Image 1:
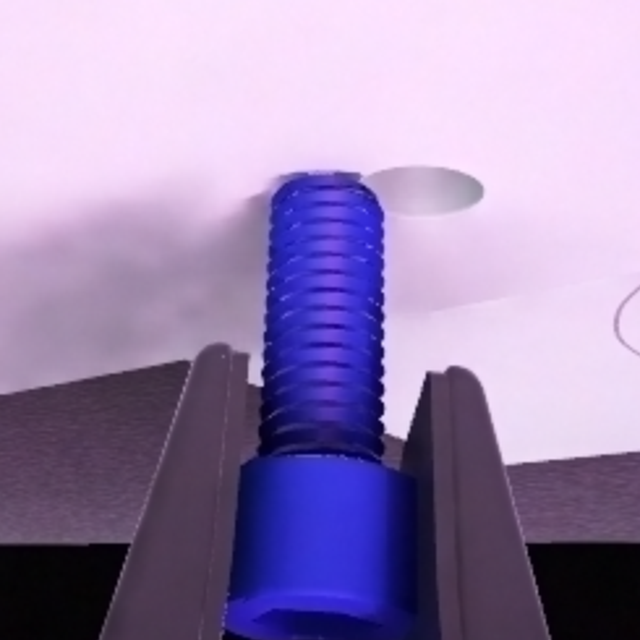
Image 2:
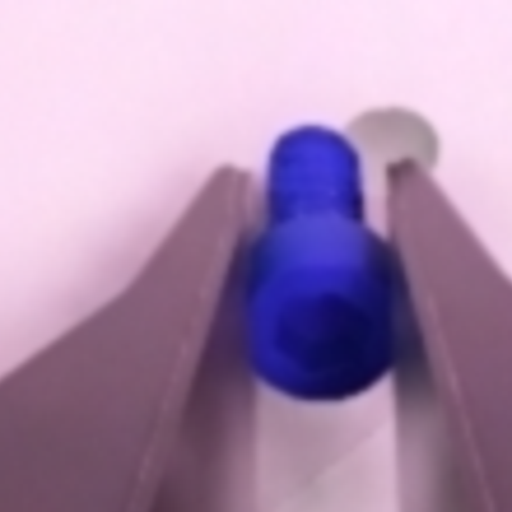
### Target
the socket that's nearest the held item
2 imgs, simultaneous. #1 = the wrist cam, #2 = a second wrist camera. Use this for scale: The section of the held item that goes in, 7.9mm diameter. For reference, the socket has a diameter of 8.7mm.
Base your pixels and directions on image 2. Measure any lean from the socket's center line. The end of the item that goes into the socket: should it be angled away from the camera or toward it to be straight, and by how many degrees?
Toward the camera, 7.9°

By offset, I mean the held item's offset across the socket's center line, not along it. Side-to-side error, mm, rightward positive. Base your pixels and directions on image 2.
-6.4 mm

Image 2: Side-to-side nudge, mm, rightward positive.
6.4 mm
